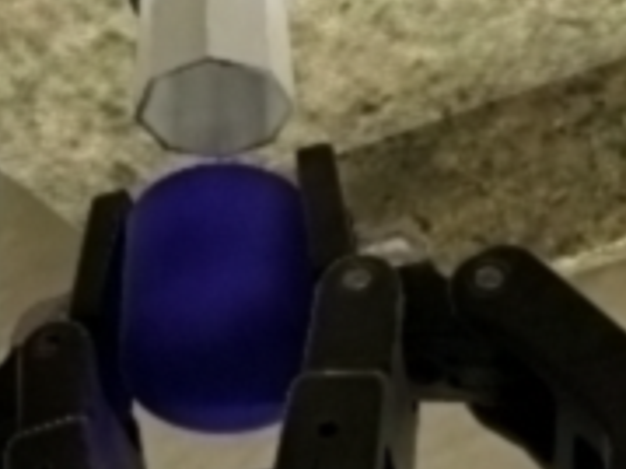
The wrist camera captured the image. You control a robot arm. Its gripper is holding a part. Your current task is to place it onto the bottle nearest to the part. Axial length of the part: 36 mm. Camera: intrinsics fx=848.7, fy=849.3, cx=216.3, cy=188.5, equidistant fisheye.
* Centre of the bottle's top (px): (214, 112)
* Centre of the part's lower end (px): (221, 234)
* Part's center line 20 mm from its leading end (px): (224, 317)
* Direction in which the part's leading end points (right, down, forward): [-0.02, -0.68, 0.73]
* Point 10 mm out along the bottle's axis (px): (215, 155)
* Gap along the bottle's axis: 17.5 mm
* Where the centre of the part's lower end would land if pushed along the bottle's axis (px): (218, 159)
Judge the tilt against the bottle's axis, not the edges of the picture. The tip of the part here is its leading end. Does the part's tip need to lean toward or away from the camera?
It needs to lean toward the camera.
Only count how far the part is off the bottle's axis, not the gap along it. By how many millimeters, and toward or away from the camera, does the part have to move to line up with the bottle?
15.0 mm toward the camera.
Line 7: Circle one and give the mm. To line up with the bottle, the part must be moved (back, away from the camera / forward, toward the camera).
Forward, toward the camera, 15.0 mm
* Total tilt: 13.1°
